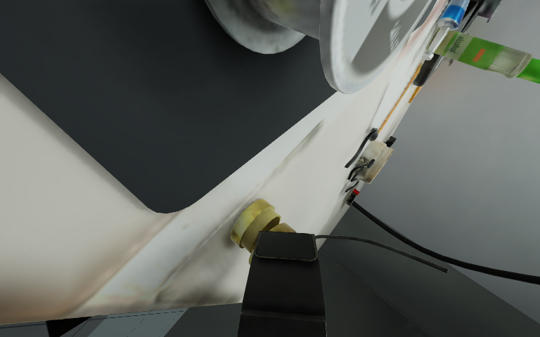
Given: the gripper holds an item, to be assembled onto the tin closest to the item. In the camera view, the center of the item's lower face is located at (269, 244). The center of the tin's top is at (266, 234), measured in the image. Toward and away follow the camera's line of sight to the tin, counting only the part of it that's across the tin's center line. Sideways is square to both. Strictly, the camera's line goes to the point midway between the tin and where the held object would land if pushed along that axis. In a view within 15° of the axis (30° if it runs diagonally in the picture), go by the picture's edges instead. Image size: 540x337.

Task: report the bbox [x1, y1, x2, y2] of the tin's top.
[249, 215, 281, 253]

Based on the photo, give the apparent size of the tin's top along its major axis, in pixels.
48 px

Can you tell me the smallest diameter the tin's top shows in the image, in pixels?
12 px

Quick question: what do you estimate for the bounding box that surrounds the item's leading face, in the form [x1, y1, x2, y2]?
[248, 222, 287, 265]

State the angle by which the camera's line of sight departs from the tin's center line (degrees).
76°

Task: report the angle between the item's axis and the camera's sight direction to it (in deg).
71°

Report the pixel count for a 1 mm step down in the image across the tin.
1.8

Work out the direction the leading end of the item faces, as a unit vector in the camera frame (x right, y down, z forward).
[-0.69, -0.51, 0.52]

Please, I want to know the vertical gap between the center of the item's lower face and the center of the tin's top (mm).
5 mm

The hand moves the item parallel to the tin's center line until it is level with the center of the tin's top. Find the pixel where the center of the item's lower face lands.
(262, 238)

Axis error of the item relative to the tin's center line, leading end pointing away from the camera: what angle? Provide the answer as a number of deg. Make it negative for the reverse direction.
+7

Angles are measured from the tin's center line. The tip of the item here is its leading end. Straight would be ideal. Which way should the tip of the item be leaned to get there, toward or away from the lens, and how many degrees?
Toward the lens, 7°

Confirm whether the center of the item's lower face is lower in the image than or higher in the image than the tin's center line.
Lower

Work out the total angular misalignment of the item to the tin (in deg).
8°
